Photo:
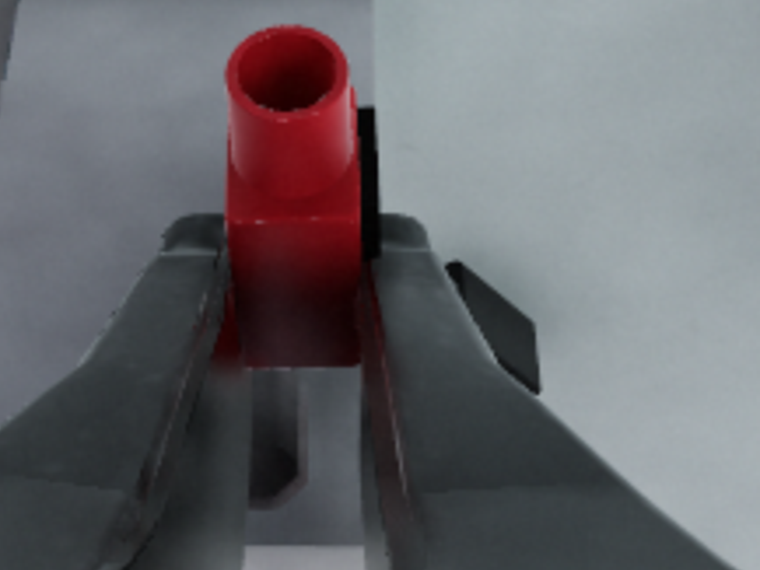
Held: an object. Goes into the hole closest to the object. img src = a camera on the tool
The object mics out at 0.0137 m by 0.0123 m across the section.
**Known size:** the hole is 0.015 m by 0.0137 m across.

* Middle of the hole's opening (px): x=229, y=425
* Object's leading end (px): x=310, y=300
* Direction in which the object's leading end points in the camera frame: [0.03, 0.66, 0.75]
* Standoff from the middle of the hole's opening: 20 mm
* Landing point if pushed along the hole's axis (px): x=313, y=405
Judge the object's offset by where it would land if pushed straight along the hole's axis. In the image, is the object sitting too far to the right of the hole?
Yes
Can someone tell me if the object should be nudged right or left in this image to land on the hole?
It should be nudged left.
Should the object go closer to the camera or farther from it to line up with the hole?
Closer
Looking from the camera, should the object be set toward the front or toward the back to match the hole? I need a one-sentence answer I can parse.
It should be set toward the front.
